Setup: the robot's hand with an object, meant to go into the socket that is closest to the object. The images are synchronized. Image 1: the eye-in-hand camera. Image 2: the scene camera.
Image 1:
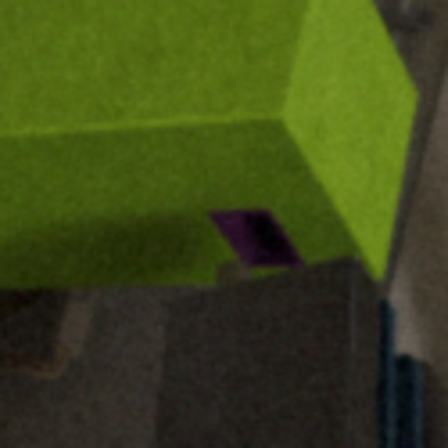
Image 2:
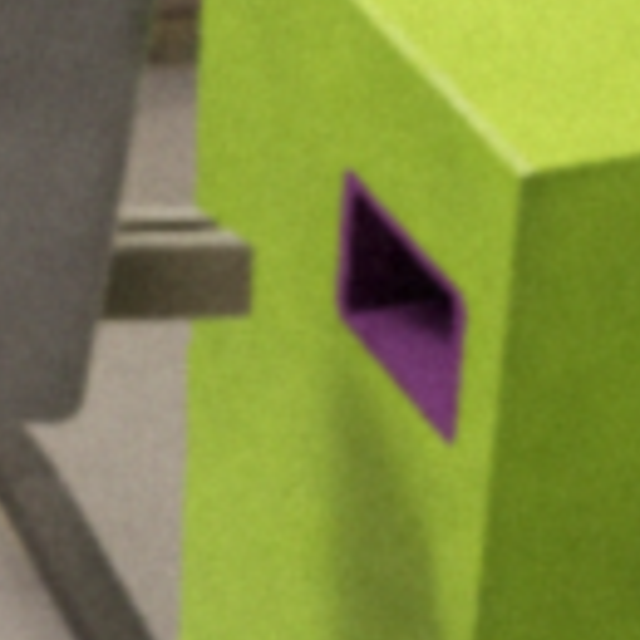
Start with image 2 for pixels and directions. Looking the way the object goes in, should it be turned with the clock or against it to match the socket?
With it
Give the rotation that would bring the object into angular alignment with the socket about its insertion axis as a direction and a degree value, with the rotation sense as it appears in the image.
clockwise 16 deg
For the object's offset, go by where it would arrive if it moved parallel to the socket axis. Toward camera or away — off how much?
2 mm away from the camera.
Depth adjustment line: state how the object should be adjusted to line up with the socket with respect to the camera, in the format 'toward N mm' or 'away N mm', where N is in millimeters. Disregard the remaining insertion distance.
toward 2 mm
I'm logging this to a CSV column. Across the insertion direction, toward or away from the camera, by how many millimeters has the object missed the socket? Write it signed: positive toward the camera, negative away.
-2
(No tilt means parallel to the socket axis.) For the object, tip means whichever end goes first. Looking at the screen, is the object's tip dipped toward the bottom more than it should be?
Yes
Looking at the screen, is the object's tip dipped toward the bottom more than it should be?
Yes
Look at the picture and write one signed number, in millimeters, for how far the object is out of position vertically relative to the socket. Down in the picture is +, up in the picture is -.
-3 mm
